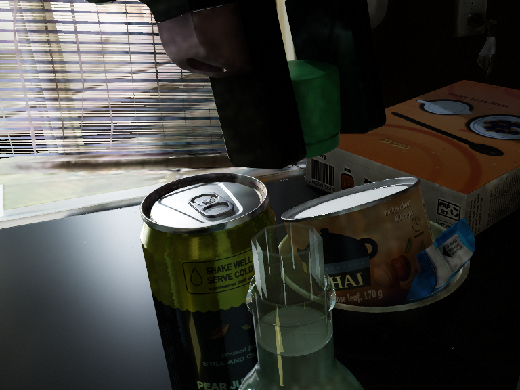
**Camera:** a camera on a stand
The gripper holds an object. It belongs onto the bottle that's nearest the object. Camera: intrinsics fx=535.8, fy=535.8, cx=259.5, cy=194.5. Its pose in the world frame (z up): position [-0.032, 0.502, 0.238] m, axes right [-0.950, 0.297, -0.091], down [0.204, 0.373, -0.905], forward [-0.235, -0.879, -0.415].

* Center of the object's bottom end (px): [293, 142]
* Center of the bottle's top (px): [286, 238]
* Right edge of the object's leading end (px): [339, 139]
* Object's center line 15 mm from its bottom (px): [291, 88]
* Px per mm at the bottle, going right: 3.5
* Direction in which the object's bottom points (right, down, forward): [0.08, 0.90, 0.43]
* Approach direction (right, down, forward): [0.09, 0.91, 0.42]
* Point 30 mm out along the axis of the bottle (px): [278, 138]
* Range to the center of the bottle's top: 15.2 cm
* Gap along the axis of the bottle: 26.9 mm
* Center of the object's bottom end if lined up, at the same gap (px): [279, 149]
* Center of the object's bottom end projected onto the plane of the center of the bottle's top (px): [299, 230]
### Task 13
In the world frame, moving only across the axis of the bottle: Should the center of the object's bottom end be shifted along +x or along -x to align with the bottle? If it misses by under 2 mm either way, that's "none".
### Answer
+x
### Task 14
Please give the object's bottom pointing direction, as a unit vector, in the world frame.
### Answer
[0.01, -0.02, -1.00]
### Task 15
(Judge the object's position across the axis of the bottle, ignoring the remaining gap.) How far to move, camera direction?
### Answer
4.4 mm toward the camera.
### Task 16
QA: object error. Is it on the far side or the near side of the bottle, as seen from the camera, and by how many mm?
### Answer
Far side, 4.4 mm
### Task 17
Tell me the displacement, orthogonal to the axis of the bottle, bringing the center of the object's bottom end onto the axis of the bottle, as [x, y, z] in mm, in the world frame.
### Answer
[5.2, 2.9, 0.0]
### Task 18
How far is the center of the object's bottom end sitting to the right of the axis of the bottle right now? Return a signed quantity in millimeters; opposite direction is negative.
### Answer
4.0
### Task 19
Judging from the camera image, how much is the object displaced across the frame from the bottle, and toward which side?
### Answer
4.0 mm toward the right
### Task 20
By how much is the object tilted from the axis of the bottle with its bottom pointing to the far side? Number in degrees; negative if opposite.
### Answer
1
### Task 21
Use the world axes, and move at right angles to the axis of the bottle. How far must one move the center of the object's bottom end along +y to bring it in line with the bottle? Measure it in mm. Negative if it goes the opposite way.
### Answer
2.9
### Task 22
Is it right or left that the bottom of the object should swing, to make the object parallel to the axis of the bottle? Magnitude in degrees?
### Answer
Right, 1 degree
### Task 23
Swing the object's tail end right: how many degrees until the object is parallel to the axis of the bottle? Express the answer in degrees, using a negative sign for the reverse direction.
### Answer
-1
